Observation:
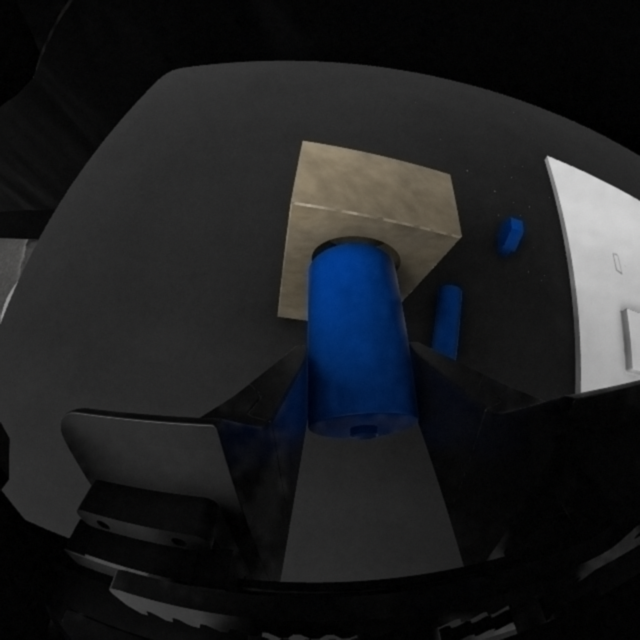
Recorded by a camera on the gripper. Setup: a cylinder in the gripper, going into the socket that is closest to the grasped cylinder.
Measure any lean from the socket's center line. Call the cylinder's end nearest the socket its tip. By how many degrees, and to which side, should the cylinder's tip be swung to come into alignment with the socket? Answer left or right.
7 degrees, right
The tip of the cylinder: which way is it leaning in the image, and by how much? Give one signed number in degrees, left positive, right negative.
7°
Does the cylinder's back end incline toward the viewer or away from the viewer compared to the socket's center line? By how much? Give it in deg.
Toward, 10°
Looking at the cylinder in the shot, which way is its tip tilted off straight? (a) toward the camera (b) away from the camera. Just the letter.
b
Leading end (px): (351, 272)
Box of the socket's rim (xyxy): [311, 236, 400, 283]
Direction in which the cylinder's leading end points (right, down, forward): [-0.02, -0.86, 0.52]
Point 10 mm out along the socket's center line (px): (354, 285)
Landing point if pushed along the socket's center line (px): (351, 262)
